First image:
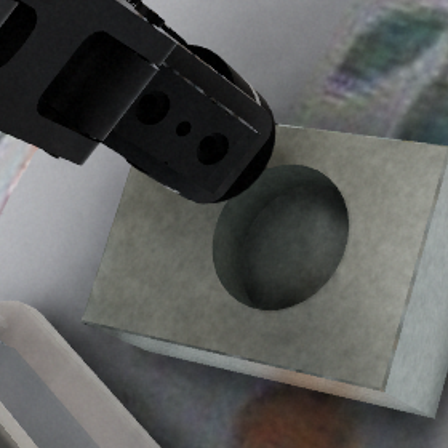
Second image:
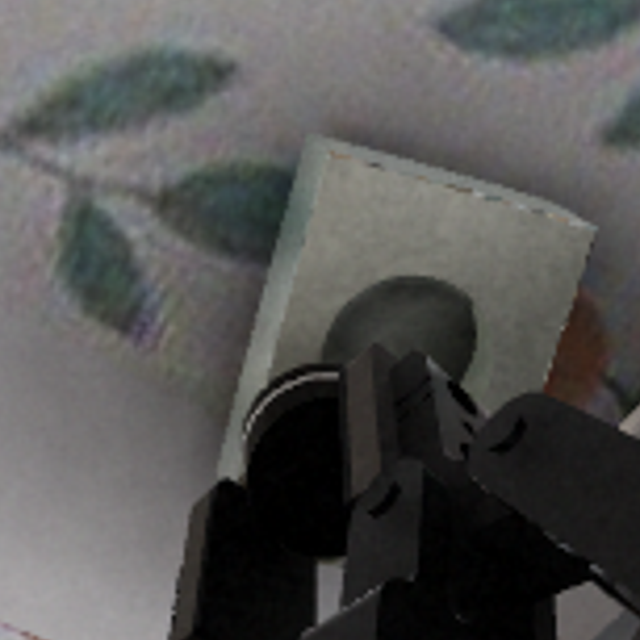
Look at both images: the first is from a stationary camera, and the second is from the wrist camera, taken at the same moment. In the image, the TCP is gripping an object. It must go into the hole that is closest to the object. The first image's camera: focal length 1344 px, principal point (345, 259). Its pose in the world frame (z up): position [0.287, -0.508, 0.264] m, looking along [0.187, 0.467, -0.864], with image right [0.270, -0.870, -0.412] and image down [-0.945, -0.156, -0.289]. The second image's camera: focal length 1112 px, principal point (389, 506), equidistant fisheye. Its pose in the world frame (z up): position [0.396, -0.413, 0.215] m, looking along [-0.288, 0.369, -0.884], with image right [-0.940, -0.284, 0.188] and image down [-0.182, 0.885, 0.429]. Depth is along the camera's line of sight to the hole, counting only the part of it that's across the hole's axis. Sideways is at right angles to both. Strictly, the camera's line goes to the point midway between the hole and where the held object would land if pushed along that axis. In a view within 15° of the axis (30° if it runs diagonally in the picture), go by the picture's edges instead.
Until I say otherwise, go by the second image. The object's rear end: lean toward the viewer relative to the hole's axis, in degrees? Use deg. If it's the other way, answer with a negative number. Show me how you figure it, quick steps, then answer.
If it were straight, the object would be seen about 23° from end-on
It's seen about 23° from end-on
Its rear end leans 23 - 23 = 0°
=> 0
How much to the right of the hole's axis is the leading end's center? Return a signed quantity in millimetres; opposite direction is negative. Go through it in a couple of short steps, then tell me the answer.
Leading end at (318, 434), hole at (408, 361)
Gap along the axis ≈ 10.4 mm
Pushed straight in, it lands at (310, 413)
Its miss has a component of 110.6 px to the left
Scale that way ≈ 5.54 px/mm
Offset = 110.6 / 5.54 = 20.0 mm
=> -20.0
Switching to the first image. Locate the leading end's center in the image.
(221, 145)
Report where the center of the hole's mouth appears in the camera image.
(279, 236)
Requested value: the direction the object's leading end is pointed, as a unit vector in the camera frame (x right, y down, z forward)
[0.40, 0.29, 0.87]
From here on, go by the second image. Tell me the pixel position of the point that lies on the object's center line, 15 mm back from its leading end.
(330, 468)
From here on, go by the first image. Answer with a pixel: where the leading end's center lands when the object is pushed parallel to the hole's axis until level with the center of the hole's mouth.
(245, 163)
